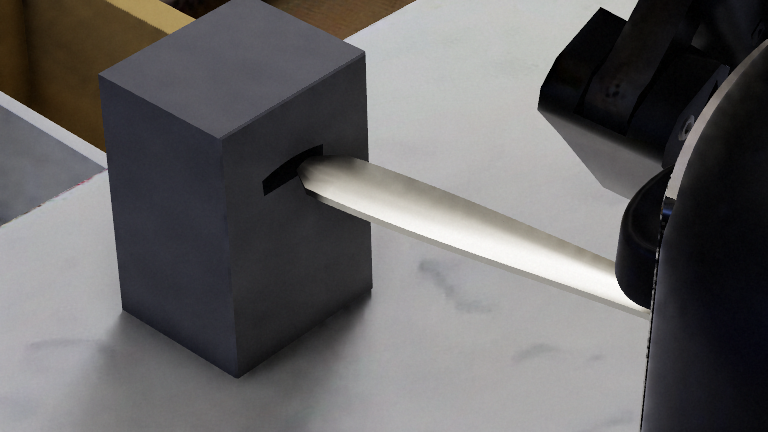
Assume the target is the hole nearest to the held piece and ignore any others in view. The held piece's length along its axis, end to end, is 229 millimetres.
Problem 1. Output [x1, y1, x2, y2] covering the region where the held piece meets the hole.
[160, 60, 500, 400]
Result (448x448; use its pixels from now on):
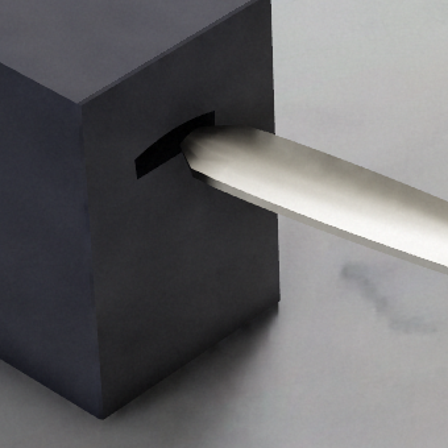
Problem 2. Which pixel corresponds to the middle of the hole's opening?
[175, 141]
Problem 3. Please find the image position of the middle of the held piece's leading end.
[189, 138]
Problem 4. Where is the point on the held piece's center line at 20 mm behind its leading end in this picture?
[283, 174]
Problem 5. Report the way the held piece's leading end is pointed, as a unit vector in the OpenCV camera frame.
[-0.83, -0.32, 0.45]
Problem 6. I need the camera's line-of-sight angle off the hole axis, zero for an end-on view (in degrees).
54
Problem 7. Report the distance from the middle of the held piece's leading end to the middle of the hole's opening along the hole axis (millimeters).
4
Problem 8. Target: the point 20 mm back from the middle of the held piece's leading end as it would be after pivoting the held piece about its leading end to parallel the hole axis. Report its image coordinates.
[271, 181]
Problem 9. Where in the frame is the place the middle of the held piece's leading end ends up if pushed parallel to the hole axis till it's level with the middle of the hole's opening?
[175, 130]
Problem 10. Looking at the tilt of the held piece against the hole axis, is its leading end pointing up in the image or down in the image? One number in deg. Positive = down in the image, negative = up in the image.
6
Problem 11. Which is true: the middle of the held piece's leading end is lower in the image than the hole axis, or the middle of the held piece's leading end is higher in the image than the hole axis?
higher
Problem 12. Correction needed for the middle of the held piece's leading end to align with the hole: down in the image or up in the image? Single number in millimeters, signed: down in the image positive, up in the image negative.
2
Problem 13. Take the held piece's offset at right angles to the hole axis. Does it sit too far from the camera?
No.
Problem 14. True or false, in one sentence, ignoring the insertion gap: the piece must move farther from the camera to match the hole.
True, it must move farther from the camera.
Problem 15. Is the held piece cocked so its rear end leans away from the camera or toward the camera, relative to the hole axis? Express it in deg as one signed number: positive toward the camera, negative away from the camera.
-7
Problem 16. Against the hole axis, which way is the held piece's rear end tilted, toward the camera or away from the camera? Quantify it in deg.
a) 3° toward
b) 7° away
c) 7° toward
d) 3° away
b
